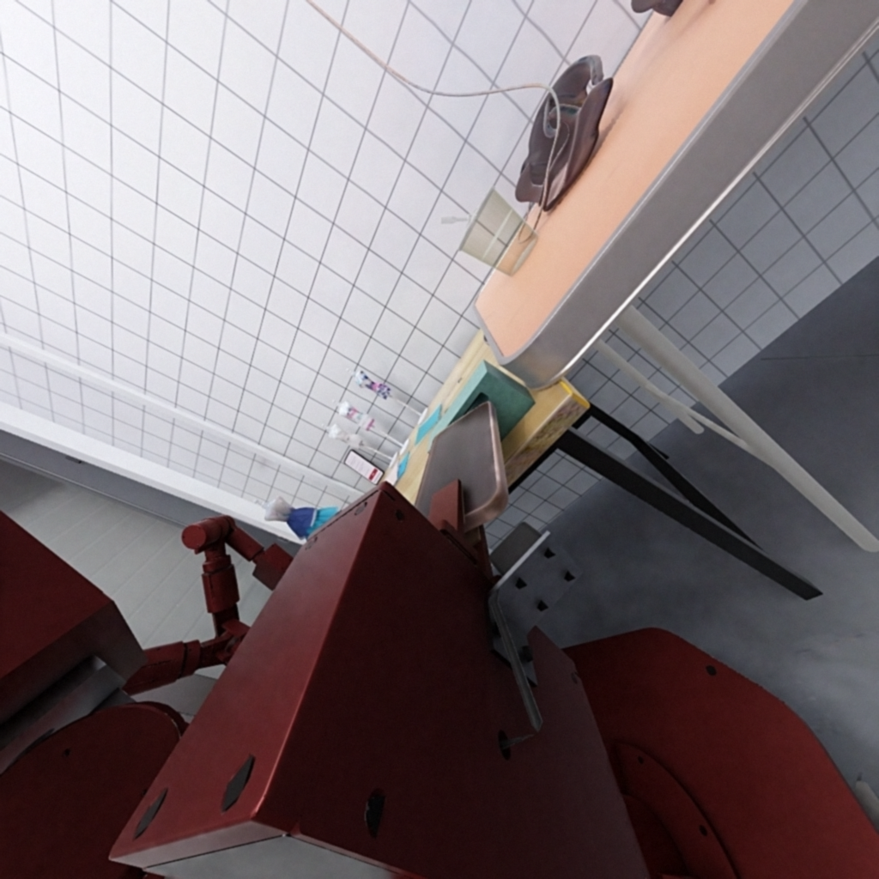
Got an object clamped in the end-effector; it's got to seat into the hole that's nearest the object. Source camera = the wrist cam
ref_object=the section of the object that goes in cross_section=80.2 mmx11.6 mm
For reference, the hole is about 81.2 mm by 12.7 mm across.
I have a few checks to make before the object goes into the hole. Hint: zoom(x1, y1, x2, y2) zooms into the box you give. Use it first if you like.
zoom(380, 330, 550, 500)
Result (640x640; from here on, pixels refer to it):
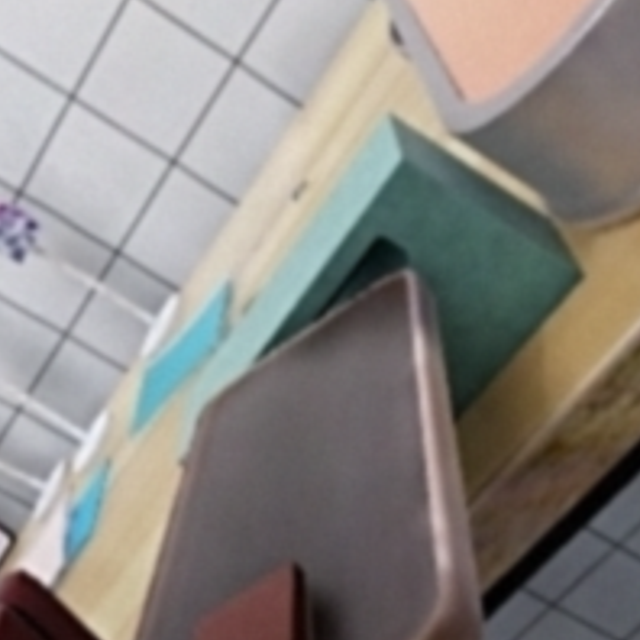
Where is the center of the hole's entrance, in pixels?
(316, 349)
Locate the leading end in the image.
(312, 344)
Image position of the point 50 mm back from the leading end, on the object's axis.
(303, 425)
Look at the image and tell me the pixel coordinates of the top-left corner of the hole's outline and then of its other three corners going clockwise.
(378, 233), (414, 255), (261, 452), (228, 434)
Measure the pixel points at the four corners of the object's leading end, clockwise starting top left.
(217, 387), (391, 269), (413, 298), (239, 412)
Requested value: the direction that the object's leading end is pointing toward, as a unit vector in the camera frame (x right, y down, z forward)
[0.12, -0.48, 0.87]
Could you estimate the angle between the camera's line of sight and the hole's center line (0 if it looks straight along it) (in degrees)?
29°
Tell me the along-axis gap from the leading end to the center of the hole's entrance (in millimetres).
2.3 mm
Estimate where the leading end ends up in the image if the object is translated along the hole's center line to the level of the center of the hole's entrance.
(311, 340)
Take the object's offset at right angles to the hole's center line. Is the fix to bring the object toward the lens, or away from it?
Away from the lens, 3.2 mm.
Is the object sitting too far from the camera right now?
No
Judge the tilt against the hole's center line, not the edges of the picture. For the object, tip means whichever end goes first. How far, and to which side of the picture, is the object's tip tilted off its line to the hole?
4° to the right
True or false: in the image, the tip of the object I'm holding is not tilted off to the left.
True
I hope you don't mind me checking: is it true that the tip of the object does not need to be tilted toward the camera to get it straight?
No
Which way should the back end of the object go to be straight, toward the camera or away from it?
Away from the camera, by 4°.
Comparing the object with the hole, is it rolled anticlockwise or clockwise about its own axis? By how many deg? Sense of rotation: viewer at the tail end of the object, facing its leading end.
Clockwise, 19°
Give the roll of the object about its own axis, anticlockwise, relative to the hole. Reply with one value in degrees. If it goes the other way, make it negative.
-19
